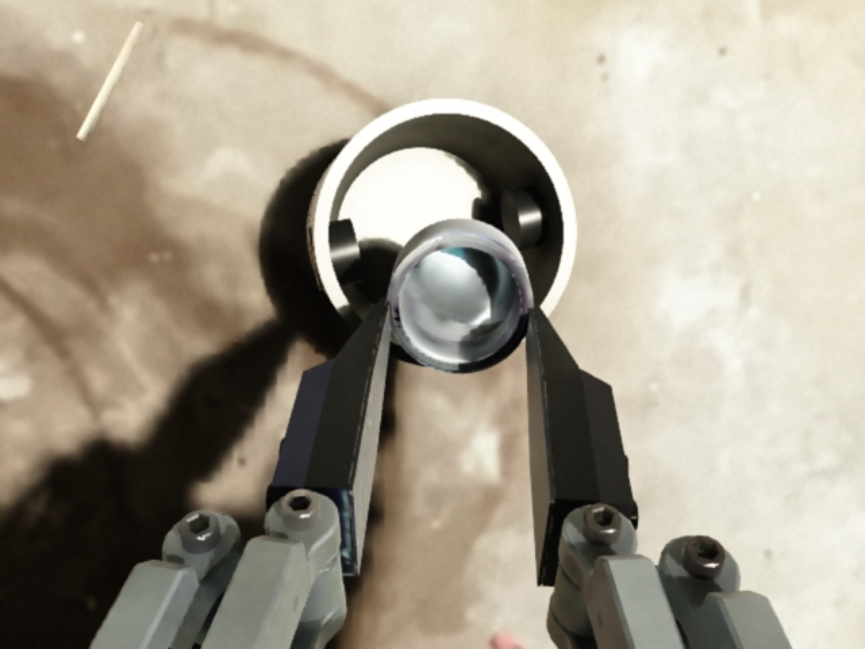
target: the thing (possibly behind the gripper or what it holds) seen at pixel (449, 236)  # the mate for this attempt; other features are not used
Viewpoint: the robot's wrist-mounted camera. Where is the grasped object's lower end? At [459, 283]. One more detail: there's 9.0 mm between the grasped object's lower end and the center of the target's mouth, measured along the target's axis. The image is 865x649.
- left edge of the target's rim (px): [327, 236]
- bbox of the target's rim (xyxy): [328, 112, 564, 355]
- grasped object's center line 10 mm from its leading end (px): [458, 298]
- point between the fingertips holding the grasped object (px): [459, 309]
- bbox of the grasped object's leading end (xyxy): [392, 217, 526, 346]
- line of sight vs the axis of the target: 11.9°
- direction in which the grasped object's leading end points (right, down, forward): [0.05, -0.35, 0.93]
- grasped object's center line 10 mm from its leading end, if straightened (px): [469, 287]
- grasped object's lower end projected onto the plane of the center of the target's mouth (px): [450, 280]
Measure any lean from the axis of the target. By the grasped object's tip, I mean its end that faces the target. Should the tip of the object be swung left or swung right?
It should be swung left.
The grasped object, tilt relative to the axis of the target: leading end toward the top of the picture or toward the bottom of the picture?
up
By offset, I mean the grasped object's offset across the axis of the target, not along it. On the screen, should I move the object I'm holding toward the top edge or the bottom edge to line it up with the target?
top
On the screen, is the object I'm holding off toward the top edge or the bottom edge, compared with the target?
bottom
